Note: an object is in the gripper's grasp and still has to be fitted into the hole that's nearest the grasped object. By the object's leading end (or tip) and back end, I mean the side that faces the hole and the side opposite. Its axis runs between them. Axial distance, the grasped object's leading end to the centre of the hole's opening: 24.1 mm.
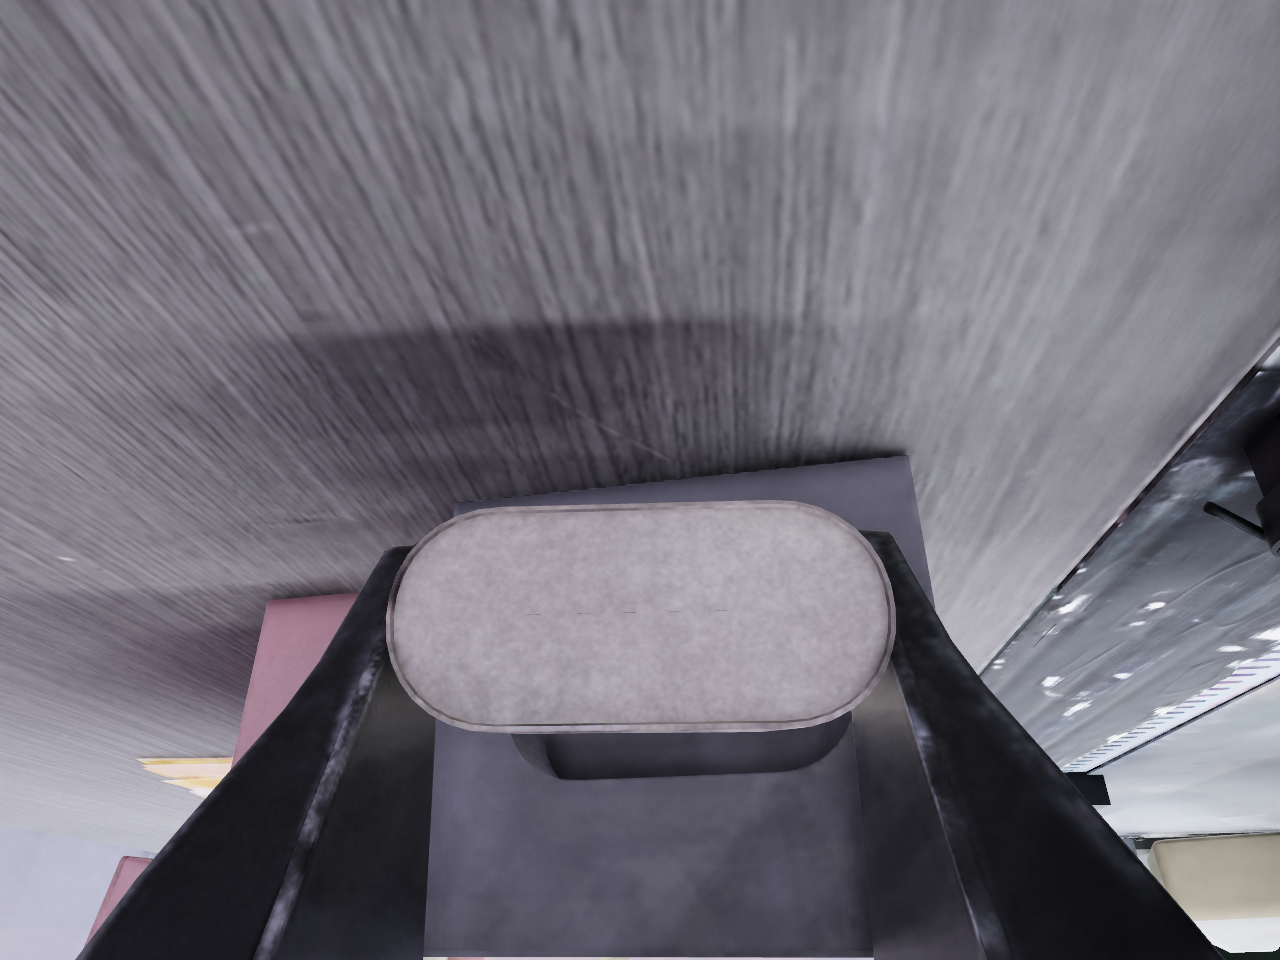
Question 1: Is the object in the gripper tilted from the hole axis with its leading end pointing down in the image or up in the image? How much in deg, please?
Up, 12.2°
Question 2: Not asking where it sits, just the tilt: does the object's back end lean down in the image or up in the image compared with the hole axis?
Down
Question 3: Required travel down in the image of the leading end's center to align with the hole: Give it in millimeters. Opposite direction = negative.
+2.7
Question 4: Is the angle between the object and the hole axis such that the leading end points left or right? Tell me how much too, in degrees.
Left, 9.1°
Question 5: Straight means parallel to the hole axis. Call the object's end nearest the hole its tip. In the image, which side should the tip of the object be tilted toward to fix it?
Right
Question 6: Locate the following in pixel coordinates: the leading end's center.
(649, 643)
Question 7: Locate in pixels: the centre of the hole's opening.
(674, 691)
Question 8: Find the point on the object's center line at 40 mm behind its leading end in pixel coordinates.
(637, 614)
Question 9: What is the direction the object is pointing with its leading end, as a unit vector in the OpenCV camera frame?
[0.05, 0.29, 0.96]
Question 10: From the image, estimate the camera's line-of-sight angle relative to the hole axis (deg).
18.1°
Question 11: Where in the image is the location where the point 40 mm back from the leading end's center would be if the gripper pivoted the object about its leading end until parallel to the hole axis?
(594, 560)
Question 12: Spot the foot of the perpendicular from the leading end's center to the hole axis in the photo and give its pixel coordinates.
(650, 658)
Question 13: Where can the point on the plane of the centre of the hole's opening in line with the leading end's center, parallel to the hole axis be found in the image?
(673, 679)
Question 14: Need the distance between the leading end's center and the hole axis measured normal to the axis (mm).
2.7 mm
